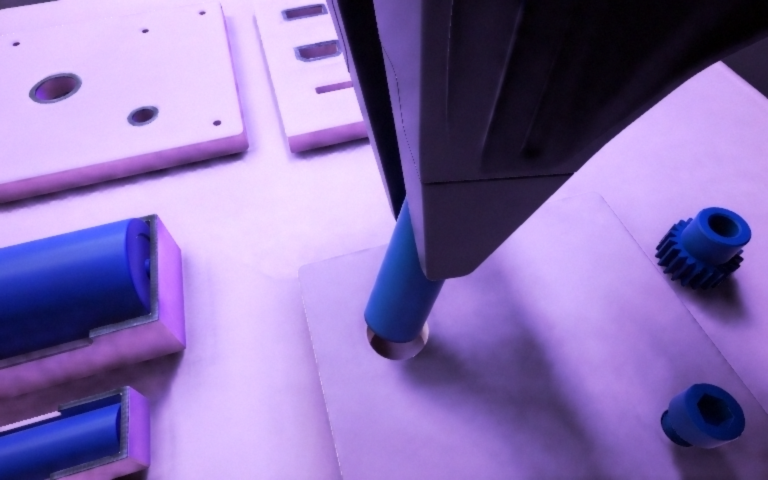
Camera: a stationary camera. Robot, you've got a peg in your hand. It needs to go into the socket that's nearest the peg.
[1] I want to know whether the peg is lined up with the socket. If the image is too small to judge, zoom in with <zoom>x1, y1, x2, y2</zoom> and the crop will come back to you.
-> <zoom>330, 220, 520, 410</zoom>
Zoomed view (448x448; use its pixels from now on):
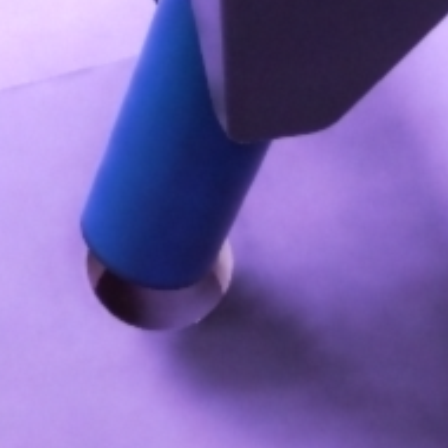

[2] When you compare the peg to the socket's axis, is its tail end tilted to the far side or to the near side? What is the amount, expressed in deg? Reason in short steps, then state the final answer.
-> Lower end at x=147, y=238
20 mm back along its center line: x=203, y=104
If it were straight, that would be at x=146, y=148
The difference has a component of 55.0 px to the far side
At about 8.57 px/mm, that's 55.0 / 8.57 = 6.4 mm
Its tail end leans asin(6.4 / 20) = 19° that way, so its lower end points to the near side
Answer: far side, 19 degrees

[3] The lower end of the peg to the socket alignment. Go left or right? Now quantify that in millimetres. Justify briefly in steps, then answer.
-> Lower end at x=147, y=238, socket at x=159, y=260
Gap along the axis ≈ 8.8 mm
Pushed straight in, it lands at x=147, y=270
Its miss has a component of 11.5 px left
Scale that way ≈ 8.37 px/mm
Offset = 11.5 / 8.37 = 1.4 mm
Answer: right, 1.4 mm

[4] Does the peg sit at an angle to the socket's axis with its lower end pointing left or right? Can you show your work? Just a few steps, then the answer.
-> Lower end at x=147, y=238
20 mm back along its center line: x=203, y=104
If it were straight, that would be at x=146, y=148
The difference has a component of 57.3 px right
At about 10.01 px/mm, that's 57.3 / 10.01 = 5.7 mm
Its tail end leans asin(5.7 / 20) = 17° that way, so its lower end points left
Answer: left

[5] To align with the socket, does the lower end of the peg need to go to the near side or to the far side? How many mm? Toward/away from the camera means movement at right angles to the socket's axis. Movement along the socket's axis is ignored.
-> far side, 1.3 mm

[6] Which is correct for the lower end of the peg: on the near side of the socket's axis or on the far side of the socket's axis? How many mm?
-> near side, 1.3 mm
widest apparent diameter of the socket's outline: 144 px
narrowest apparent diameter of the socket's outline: 133 px
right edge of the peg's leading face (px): x=214, y=253
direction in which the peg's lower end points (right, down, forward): [-0.28, 0.78, 0.56]
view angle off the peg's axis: 47 degrees
